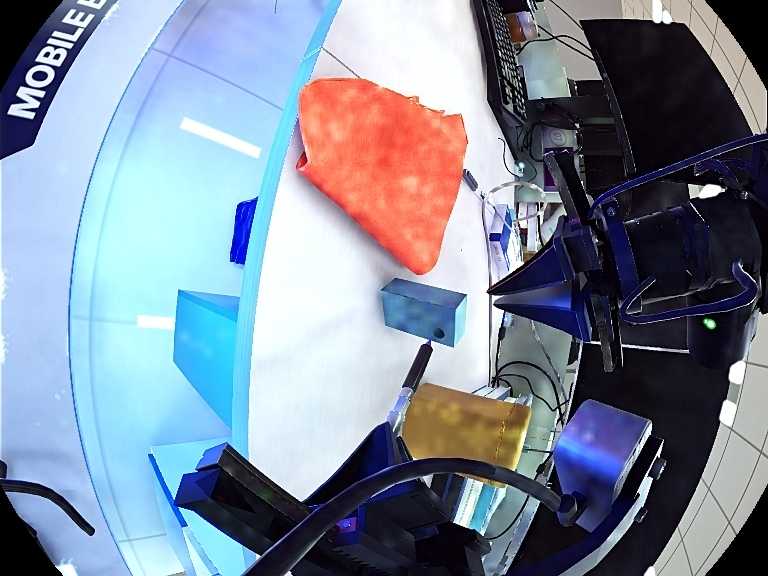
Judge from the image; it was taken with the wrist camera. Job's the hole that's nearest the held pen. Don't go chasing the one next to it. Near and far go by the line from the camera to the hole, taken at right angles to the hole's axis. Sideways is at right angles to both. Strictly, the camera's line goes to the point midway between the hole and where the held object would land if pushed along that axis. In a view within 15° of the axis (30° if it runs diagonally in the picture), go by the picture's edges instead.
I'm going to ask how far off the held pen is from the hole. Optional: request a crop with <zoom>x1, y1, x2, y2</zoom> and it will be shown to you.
<zoom>370, 290, 470, 390</zoom>
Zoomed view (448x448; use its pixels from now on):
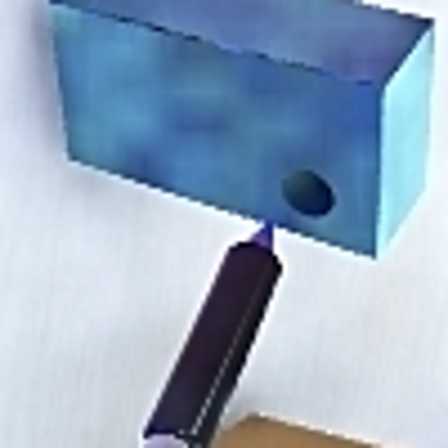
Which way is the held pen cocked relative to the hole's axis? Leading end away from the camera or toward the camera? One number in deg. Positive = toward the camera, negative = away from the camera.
-5.9
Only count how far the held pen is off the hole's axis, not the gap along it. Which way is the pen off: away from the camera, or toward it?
toward
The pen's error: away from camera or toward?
Toward the camera.
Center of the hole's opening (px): [307, 193]
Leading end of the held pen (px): [270, 223]
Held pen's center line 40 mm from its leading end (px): [197, 392]
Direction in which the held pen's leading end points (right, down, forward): [0.38, -0.50, 0.78]
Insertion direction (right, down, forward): [0.57, -0.47, 0.68]
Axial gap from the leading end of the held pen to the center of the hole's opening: 14.9 mm
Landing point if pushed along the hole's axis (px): [308, 173]
